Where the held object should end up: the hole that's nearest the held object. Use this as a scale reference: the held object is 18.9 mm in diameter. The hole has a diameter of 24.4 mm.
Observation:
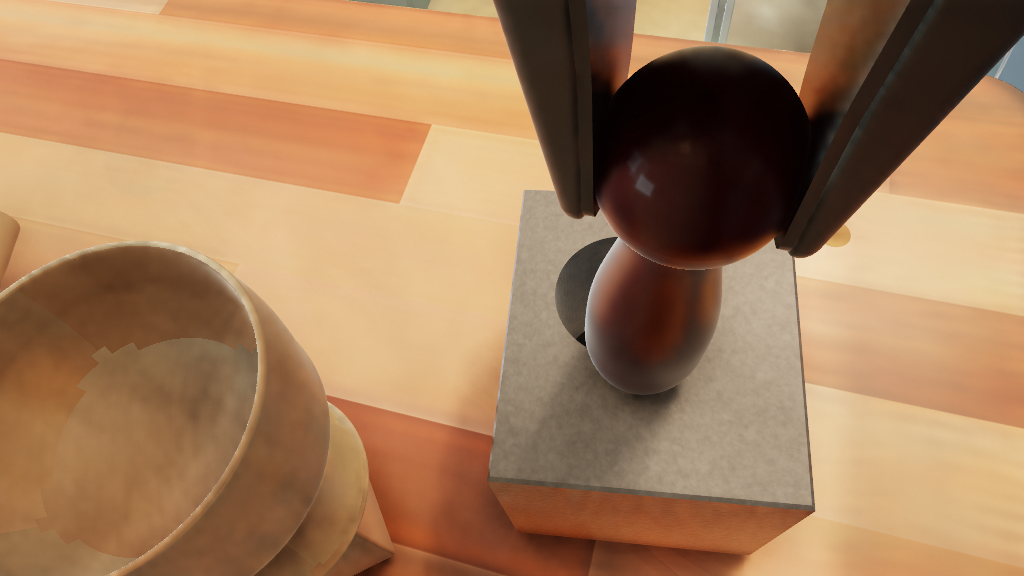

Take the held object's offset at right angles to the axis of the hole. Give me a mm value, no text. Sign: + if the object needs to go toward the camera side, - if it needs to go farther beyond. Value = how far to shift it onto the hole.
-10.3
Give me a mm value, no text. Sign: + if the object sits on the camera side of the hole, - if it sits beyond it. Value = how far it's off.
10.3
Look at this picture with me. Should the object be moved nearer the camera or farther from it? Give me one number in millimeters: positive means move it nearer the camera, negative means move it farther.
-10.3 mm
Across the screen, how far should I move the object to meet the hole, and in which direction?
4.0 mm to the left
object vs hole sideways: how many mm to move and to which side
4.0 mm, left
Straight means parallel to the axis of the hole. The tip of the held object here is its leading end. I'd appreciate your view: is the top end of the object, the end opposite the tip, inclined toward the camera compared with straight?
Yes
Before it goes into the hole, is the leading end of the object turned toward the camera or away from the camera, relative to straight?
away
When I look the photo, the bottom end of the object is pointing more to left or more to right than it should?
left
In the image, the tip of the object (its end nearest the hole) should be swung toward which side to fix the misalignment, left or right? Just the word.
right
